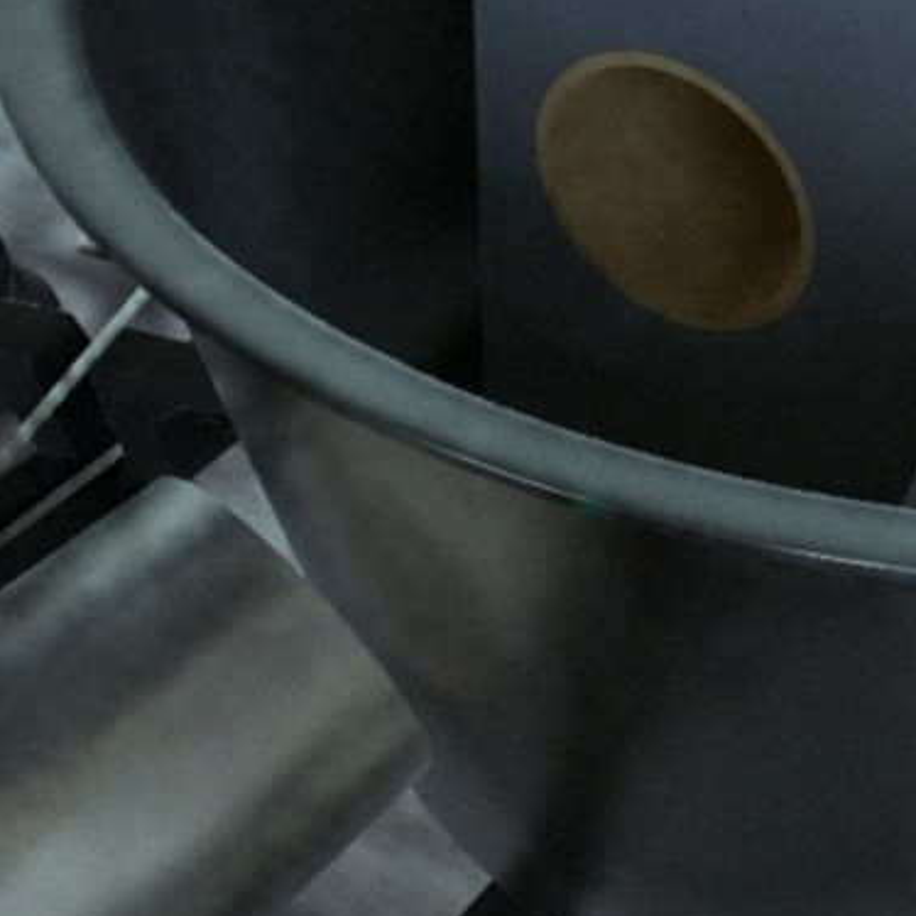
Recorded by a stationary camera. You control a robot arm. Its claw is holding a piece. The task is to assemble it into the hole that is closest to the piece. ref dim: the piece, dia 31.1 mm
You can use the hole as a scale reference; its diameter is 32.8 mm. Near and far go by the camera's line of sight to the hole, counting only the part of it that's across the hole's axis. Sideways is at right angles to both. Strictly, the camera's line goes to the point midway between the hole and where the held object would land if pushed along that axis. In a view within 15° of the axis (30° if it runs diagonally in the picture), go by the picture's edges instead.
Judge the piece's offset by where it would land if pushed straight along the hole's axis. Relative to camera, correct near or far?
Far

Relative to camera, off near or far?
Near

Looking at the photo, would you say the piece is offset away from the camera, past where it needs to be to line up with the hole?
No

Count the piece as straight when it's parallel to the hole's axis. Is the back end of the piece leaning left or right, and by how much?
Left, 8°

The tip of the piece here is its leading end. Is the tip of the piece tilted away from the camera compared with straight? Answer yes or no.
no

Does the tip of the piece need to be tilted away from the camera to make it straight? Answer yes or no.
yes

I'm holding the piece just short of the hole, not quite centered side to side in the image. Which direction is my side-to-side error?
Rightward.

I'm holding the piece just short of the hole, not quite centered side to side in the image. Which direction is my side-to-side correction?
Leftward.
